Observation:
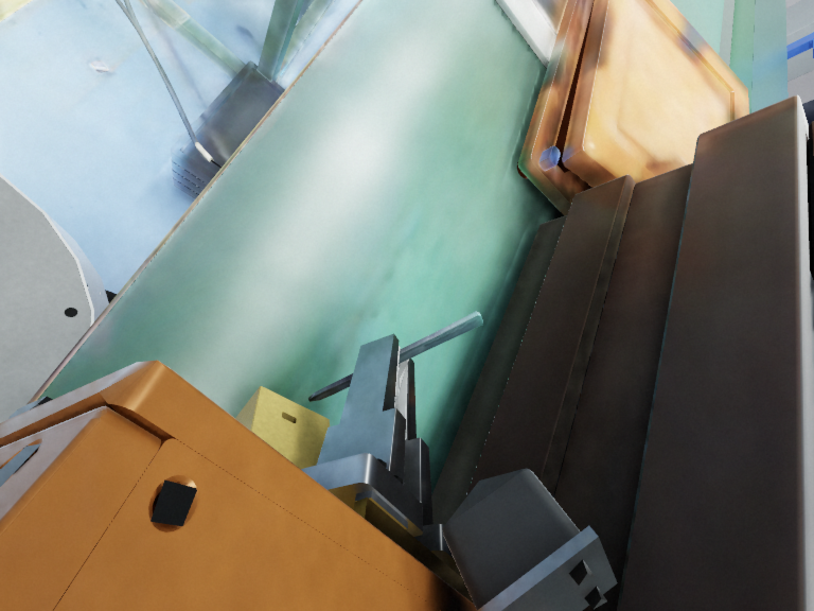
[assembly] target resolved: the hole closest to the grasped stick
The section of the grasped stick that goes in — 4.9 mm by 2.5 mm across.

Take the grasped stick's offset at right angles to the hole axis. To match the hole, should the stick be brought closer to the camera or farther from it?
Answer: Closer
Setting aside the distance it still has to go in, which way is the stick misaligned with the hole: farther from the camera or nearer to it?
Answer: Farther
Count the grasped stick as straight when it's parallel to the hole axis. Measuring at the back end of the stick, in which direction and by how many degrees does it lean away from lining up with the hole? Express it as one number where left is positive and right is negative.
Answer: -25°
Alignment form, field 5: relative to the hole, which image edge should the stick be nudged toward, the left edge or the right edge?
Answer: Left edge
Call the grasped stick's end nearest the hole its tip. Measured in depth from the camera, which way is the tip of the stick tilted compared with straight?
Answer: Away from the camera
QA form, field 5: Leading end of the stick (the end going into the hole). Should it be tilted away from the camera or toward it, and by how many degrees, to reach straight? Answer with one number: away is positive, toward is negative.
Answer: -5°
